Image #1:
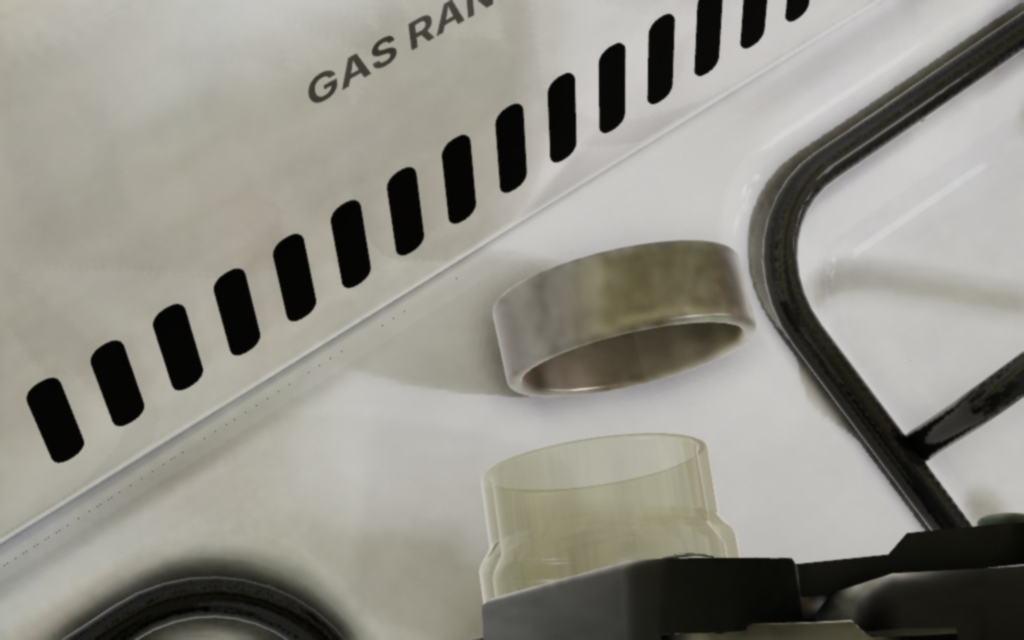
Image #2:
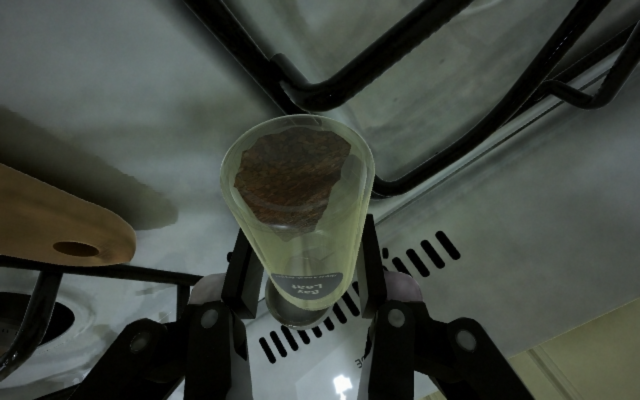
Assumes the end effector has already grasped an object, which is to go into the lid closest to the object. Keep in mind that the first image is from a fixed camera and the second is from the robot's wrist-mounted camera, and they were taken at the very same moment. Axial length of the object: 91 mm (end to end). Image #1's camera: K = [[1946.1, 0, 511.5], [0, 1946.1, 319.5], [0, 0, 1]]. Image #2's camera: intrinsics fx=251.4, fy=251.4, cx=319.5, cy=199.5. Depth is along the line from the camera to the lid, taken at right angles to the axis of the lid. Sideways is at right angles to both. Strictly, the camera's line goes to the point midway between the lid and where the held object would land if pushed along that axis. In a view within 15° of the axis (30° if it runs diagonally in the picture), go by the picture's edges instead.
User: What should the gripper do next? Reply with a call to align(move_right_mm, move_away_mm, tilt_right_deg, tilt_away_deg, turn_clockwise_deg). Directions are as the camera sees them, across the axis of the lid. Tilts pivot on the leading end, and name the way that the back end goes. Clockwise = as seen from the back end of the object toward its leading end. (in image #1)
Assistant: align(10.2, 6.0, 4, 3, 0)
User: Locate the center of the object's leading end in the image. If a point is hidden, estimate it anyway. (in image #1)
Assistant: (594, 463)
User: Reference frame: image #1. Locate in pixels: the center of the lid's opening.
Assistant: (632, 360)
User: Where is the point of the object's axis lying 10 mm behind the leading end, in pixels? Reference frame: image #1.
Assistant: (603, 522)
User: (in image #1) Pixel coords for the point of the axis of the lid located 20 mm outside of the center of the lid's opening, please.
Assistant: (659, 473)
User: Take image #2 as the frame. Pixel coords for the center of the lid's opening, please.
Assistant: (299, 287)
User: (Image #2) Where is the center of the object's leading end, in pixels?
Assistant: (314, 274)
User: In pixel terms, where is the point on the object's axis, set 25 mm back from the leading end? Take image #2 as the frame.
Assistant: (311, 256)
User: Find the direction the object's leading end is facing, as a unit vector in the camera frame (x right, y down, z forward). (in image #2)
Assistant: [0.04, 0.58, 0.81]
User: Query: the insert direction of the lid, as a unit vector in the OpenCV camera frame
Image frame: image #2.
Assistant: [0.12, 0.57, 0.81]
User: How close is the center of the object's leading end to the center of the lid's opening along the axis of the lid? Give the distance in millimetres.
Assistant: 17.0 mm
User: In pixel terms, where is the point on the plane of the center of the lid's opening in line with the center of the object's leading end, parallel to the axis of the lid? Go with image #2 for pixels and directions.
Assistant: (317, 283)
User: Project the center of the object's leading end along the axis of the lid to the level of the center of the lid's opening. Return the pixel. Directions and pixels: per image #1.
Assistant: (572, 365)
